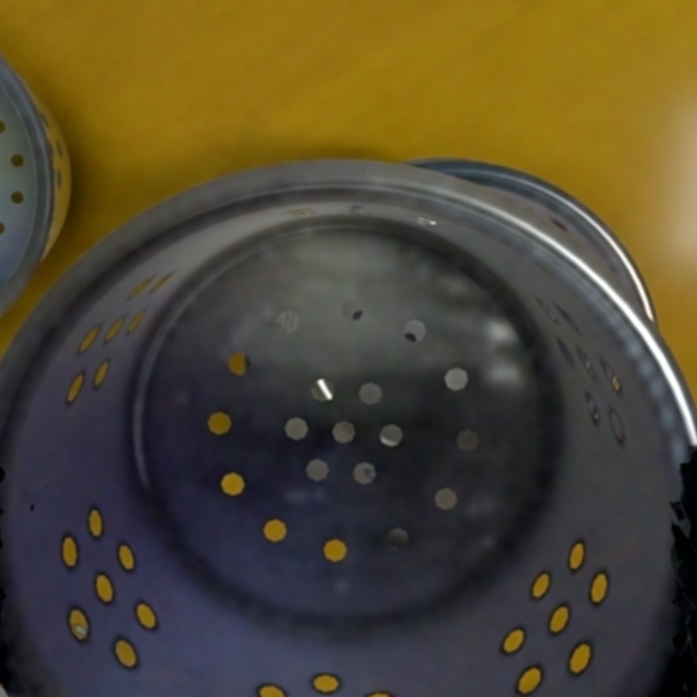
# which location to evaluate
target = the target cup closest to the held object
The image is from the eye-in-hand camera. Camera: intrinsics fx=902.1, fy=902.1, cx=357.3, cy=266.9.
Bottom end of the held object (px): [343, 430]
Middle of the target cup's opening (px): [452, 372]
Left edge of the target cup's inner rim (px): [259, 372]
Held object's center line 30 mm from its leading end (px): [339, 518]
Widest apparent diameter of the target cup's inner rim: 384 px
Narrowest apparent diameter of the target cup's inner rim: 366 px
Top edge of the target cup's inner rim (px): [455, 179]
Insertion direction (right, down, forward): [0.01, -0.14, 0.99]
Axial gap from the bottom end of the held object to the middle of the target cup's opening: 36.4 mm
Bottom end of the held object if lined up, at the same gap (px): [477, 440]
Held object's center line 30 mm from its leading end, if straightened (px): [336, 522]
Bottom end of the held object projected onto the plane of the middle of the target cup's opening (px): [348, 365]
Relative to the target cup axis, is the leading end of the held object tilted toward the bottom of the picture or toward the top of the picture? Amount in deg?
Down, 0.9°
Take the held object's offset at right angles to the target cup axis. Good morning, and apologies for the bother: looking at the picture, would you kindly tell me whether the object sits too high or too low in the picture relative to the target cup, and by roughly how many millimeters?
Too high, by 1.3 mm
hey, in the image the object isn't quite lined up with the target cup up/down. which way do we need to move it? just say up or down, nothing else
down
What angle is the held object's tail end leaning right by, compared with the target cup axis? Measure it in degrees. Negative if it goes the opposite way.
0.6
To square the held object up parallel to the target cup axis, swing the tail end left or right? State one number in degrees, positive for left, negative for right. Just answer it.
0.6
